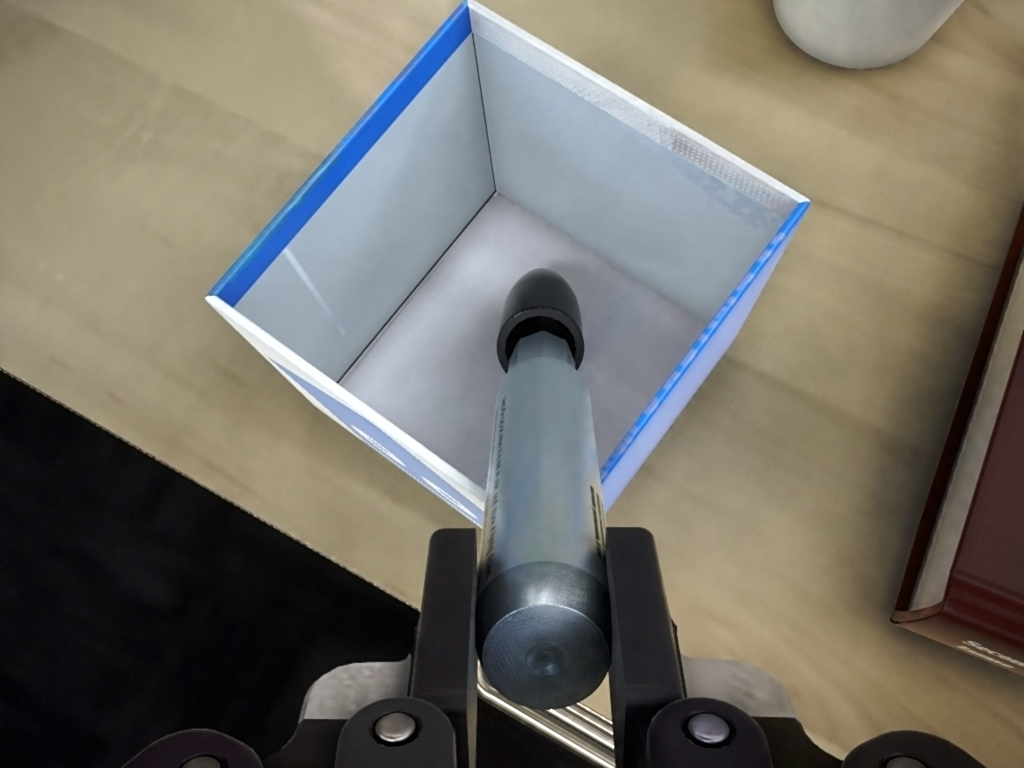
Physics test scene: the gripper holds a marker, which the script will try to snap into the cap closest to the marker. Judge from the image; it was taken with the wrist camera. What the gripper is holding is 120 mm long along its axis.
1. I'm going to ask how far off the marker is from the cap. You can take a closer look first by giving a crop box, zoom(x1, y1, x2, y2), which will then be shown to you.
zoom(450, 260, 660, 470)
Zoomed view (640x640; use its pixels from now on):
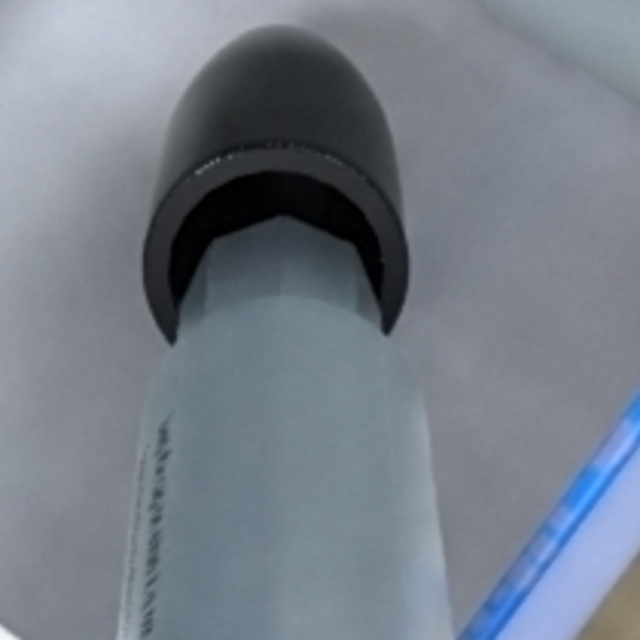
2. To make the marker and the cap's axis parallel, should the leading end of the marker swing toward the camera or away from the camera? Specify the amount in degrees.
toward, 1°
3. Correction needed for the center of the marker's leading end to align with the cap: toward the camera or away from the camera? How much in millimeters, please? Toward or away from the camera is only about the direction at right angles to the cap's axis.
toward, 3 mm
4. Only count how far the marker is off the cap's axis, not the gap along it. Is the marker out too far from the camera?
Yes
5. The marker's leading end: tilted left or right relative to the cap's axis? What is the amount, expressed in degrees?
0°
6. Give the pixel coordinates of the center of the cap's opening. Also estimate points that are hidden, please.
[275, 272]
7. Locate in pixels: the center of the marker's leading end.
[280, 310]
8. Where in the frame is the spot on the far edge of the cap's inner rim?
[273, 373]
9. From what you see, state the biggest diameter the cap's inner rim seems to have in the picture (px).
217 px
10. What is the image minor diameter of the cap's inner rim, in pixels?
201 px
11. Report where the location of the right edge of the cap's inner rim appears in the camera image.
[385, 275]
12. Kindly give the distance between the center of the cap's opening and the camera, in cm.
24.0 cm
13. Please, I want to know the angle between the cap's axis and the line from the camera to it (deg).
20°
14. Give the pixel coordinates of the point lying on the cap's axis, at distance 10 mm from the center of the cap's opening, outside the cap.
[274, 316]
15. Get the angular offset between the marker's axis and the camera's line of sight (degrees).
20°
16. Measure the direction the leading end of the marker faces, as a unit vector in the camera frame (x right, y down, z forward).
[0.03, -0.37, 0.93]
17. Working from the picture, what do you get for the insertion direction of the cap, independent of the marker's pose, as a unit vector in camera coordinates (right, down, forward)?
[0.04, -0.38, 0.92]
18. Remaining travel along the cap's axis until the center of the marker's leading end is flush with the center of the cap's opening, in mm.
2 mm
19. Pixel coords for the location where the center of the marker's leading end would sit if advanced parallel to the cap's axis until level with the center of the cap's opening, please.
[280, 303]
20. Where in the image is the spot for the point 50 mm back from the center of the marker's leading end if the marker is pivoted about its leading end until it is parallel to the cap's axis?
[273, 582]
